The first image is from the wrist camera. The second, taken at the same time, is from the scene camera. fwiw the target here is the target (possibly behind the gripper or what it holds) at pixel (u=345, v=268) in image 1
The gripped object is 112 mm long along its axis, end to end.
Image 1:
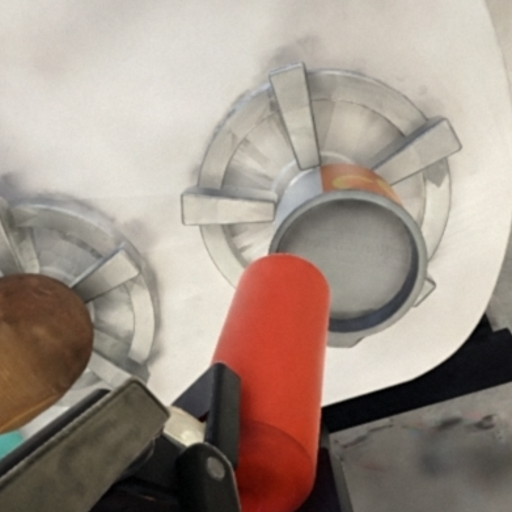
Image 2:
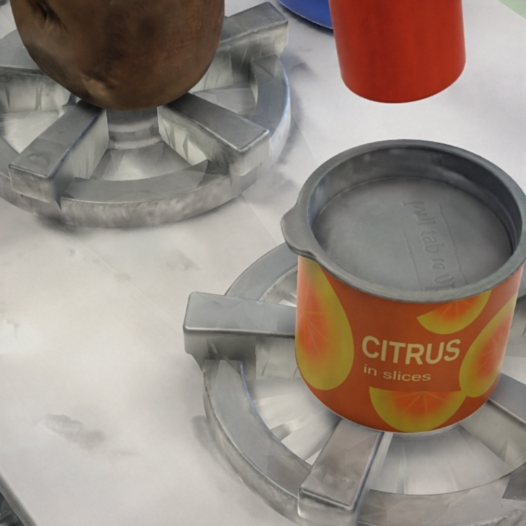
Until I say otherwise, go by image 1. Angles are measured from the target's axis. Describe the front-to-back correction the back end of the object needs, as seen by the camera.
Leaning toward the camera

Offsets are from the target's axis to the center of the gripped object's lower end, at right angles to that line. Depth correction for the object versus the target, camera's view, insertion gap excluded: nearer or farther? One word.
farther

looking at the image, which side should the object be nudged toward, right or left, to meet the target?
right

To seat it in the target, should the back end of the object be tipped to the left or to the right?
right

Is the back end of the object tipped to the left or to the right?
left
